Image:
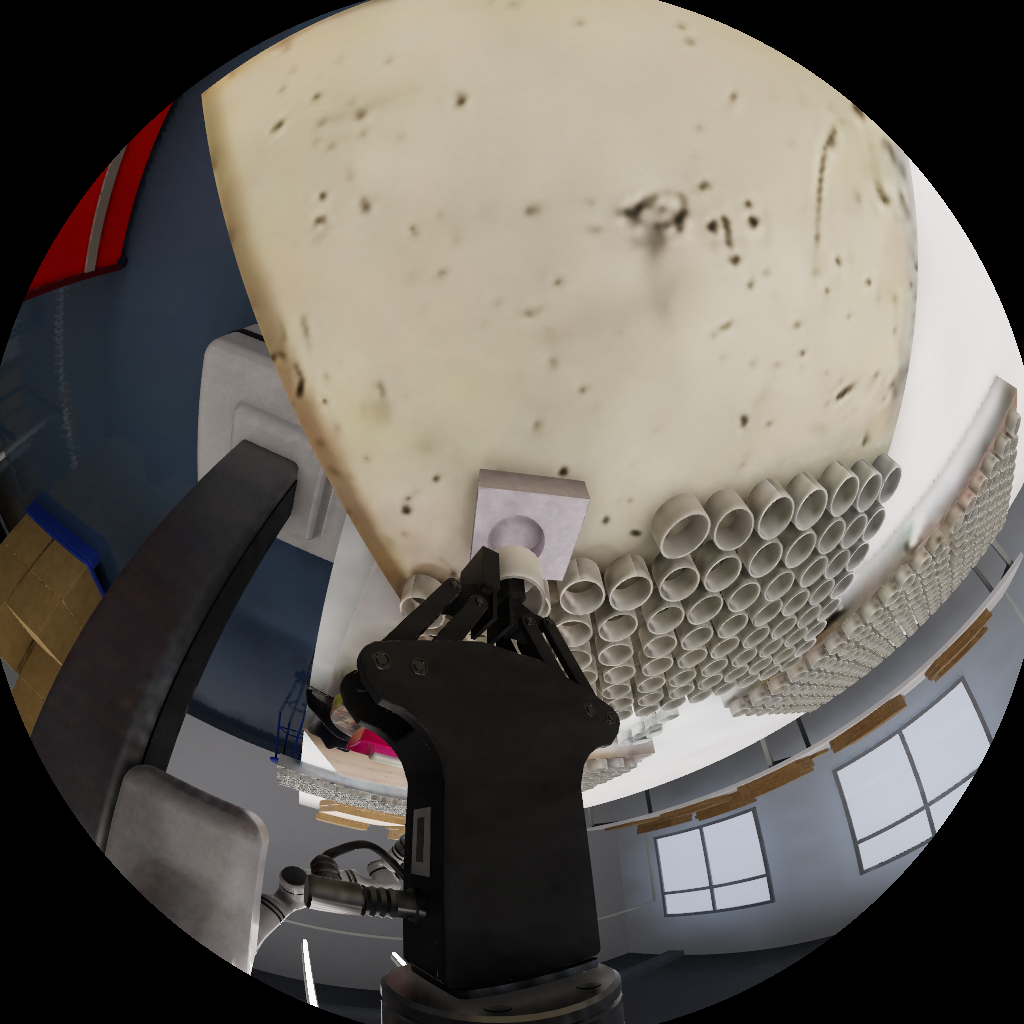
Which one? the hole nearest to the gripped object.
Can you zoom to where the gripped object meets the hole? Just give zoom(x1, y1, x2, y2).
zoom(450, 480, 590, 620)
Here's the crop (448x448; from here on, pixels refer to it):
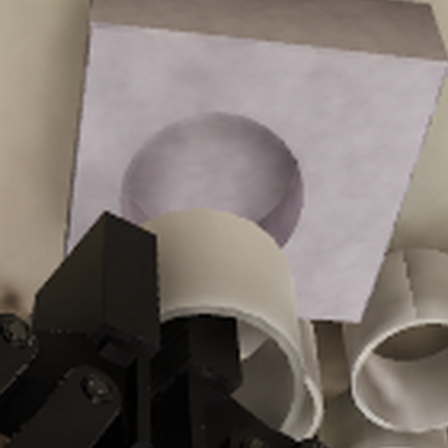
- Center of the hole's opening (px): (211, 202)
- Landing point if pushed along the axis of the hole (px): (191, 185)
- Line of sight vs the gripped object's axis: 46 deg
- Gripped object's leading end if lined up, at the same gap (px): (217, 316)
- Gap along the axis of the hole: 24.3 mm
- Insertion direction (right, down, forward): [-0.03, -0.60, 0.80]

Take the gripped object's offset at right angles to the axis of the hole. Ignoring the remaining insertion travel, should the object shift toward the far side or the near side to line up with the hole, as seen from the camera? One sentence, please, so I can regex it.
It should shift toward the far side.

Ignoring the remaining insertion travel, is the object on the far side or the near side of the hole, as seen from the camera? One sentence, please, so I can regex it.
It is on the near side.
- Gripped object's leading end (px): (195, 299)
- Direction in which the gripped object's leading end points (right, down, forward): [-0.03, -0.59, 0.81]
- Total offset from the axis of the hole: 4.9 mm
